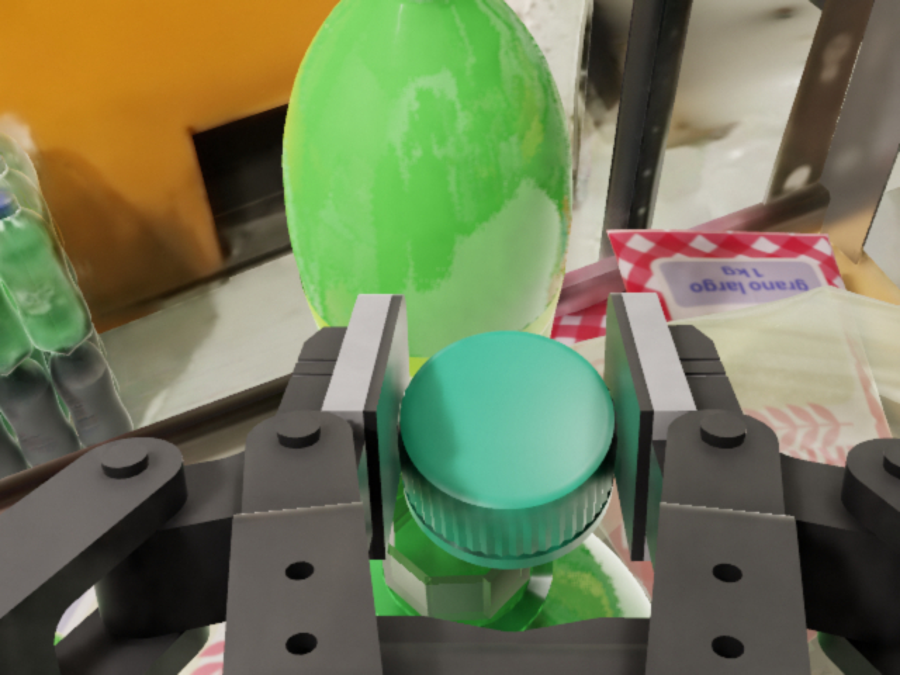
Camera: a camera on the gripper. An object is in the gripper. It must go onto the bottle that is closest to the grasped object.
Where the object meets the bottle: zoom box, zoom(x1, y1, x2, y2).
zoom(230, 165, 740, 675)
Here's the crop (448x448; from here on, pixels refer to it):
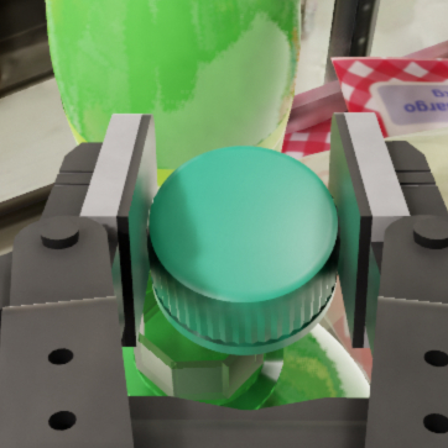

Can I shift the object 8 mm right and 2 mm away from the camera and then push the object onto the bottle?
No. That move goes the wrong way. Swing the object's tail end 3 degrees away from the camera, pivoting on its bottom. Move the object 8 mm left and 2 mm away from the camera. Then slide it straight on.
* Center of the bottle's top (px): (197, 308)
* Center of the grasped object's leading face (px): (243, 270)
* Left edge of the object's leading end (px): (151, 272)
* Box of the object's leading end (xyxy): [151, 195, 336, 355]
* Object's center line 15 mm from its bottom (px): (242, 221)
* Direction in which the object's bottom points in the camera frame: [0.05, 0.62, 0.79]

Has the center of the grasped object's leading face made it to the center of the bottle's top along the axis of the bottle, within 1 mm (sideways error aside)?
No
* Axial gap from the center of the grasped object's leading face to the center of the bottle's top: 15 mm
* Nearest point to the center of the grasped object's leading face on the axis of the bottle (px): (195, 261)
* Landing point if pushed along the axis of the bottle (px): (242, 317)
